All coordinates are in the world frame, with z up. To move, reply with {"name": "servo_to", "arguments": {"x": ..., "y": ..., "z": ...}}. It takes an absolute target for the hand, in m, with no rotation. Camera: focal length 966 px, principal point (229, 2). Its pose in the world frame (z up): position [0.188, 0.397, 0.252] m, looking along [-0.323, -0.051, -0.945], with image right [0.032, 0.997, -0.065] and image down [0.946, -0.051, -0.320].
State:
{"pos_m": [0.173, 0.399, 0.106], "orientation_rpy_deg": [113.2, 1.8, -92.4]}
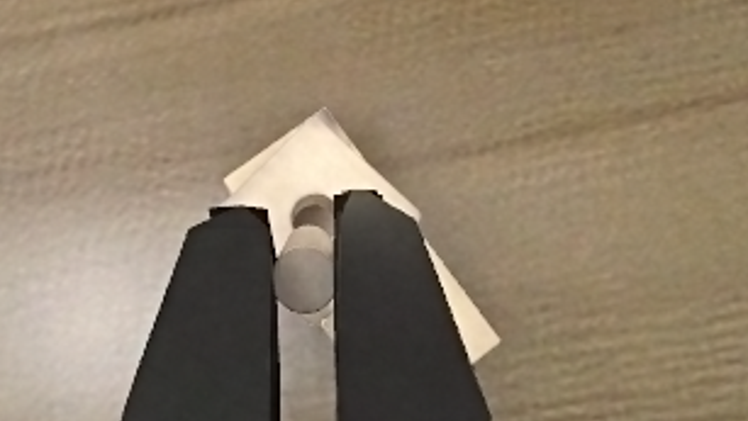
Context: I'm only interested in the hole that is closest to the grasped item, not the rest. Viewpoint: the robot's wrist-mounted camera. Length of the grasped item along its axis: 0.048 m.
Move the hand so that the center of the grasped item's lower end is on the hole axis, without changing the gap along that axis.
{"name": "servo_to", "arguments": {"x": 0.167, "y": 0.401, "z": 0.106}}
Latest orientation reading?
[113.2, 1.8, -92.4]
